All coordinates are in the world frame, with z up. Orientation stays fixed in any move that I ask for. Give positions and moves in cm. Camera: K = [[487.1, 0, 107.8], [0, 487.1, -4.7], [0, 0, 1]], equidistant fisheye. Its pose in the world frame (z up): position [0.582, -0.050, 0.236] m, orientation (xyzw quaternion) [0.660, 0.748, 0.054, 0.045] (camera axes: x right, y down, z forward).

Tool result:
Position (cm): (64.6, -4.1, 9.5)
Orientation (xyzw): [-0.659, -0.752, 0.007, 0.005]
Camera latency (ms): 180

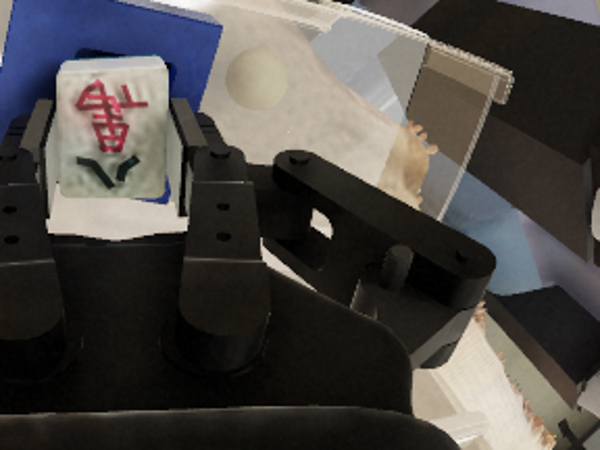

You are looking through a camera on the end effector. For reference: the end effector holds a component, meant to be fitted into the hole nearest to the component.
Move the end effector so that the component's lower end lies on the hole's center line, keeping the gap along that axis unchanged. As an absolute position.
(64.6, -4.1, 9.5)
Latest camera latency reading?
180 ms
